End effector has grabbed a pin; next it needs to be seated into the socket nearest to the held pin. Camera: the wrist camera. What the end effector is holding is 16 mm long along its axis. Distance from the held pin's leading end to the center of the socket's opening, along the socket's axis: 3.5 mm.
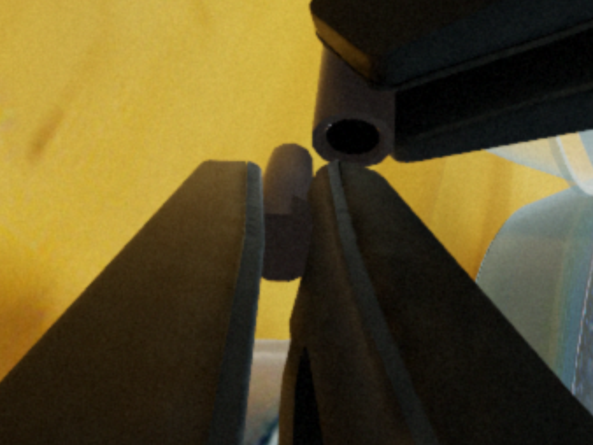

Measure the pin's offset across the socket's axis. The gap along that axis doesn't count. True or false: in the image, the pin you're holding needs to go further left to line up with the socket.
False

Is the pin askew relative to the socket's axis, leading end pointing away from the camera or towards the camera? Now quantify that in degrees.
23° away

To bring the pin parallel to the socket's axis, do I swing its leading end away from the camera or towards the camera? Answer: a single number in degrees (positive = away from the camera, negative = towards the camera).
-23

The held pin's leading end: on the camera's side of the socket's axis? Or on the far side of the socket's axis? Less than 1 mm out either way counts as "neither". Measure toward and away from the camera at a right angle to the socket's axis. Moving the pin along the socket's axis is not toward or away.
neither

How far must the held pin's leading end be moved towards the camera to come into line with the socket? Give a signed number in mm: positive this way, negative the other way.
+0.5

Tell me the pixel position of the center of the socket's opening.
(352, 141)

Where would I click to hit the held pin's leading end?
(290, 163)

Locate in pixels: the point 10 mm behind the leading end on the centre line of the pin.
(283, 212)

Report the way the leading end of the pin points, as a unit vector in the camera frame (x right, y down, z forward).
[0.12, -0.44, 0.89]

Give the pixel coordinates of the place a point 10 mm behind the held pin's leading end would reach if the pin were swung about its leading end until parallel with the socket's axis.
(278, 244)

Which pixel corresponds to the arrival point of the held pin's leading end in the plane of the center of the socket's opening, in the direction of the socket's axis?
(294, 138)

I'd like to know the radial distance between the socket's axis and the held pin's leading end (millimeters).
5.9
